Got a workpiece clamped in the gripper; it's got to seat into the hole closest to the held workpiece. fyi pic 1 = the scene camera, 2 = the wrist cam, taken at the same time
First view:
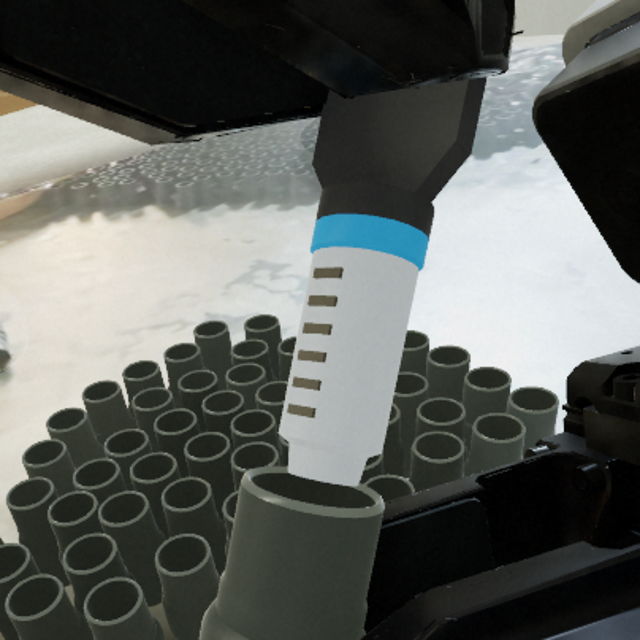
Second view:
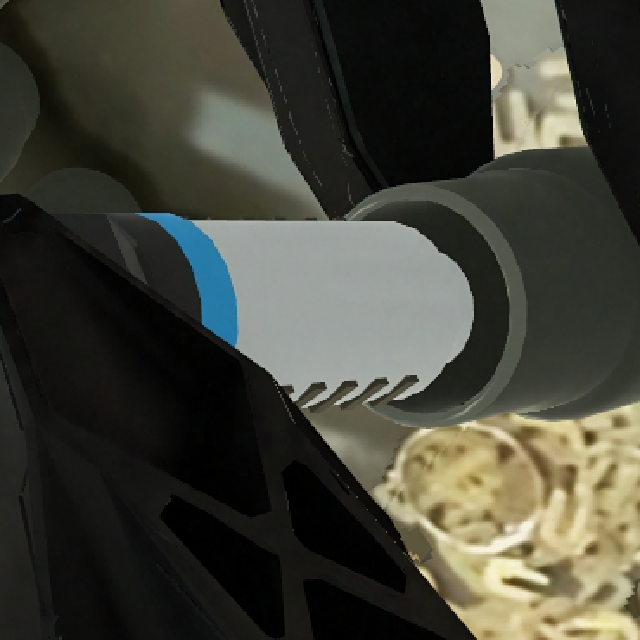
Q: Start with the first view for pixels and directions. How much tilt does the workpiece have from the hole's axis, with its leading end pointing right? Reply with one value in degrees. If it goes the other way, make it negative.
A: -1

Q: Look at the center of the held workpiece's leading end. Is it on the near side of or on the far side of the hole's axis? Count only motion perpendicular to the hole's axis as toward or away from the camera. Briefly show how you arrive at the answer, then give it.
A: The first view: leading end at [322, 478], hole at [313, 486]
The second view: leading end at [426, 308], hole at [411, 307]
Let g be the gap along the axis, d the offset away from the first view's camera, and s the offset to the right in the first view
s ≈ 1.1 mm
In the first view it looks 1.3 mm out along the axis: 0.97 g + 0.24 d = 1.3
In the second view it looks -1.2 mm out along the axis: 0.54 g + 0.73 d - 0.43 s = -1.2
Solving: g = 1.9 mm, d = -2.4 mm
Final answer: near side

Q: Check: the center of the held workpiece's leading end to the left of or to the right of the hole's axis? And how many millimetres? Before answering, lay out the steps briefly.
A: Leading end at [322, 478], hole at [313, 486]
Gap along the axis ≈ 2.0 mm
Pushed straight in, it lands at [320, 491]
Its miss has a component of 7.5 px right
Scale that way ≈ 7.05 px/mm
Offset = 7.5 / 7.05 = 1.1 mm
Final answer: right, 1.1 mm

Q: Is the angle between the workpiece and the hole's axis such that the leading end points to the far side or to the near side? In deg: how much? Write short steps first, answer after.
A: If it were straight, the workpiece would be seen about 77° from end-on
It's seen about 85° from end-on
Its back end leans 85 - 77 = 8° to the far side, so its leading end points to the near side
Final answer: near side, 8°

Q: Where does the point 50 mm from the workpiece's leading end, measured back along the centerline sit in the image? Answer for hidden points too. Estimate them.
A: [394, 113]

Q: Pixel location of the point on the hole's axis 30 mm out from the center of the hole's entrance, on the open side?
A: [352, 272]

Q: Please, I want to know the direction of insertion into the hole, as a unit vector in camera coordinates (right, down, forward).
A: [-0.16, 0.96, 0.22]

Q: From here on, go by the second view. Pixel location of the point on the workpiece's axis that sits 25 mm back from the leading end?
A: [215, 317]

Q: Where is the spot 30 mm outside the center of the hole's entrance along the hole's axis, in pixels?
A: [195, 344]

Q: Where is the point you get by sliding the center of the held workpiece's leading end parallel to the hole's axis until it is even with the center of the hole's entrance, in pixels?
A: [438, 306]

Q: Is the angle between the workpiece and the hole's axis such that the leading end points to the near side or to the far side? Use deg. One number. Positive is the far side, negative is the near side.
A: -7

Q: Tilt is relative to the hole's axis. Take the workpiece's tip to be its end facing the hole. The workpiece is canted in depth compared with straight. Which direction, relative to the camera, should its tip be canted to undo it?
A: Away from the camera

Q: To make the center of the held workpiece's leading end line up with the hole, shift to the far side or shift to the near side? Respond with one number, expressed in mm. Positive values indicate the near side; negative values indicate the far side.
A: -2.6
